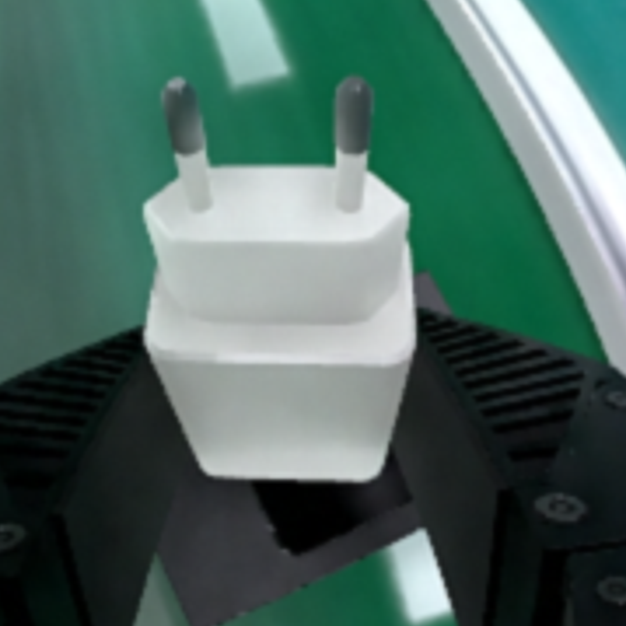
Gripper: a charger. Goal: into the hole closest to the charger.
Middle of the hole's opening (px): [342, 463]
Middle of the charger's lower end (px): [292, 426]
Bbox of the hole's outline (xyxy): [230, 368, 453, 563]
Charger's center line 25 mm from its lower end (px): [287, 371]
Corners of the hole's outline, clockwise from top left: [230, 446], [395, 368], [453, 479], [285, 563]
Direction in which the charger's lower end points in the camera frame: [0.04, 0.47, 0.88]
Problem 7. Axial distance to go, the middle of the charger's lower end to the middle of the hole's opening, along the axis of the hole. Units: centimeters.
Hard to tell when looking along the axis: roughly 0.30 to 2.00 cm. A side view would settle it.
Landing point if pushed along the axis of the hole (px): [293, 439]
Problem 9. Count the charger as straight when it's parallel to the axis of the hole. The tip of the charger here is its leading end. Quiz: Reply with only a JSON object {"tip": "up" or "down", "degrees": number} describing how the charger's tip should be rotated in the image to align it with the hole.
{"tip": "up", "degrees": 12}
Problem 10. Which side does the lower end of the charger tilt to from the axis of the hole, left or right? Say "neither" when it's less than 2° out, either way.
neither
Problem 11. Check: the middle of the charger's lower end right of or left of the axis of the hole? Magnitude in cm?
1.18 cm left
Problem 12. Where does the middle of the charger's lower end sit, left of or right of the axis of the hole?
Left
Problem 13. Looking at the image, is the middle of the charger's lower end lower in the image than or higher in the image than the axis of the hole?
Higher
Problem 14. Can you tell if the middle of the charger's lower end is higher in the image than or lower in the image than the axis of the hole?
Higher
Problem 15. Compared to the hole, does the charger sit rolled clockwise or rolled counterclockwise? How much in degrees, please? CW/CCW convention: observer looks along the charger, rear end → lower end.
28° clockwise
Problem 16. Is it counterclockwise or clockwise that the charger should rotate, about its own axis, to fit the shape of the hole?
Counterclockwise
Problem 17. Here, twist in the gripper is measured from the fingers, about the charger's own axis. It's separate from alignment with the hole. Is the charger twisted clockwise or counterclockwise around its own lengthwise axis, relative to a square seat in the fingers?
Clockwise
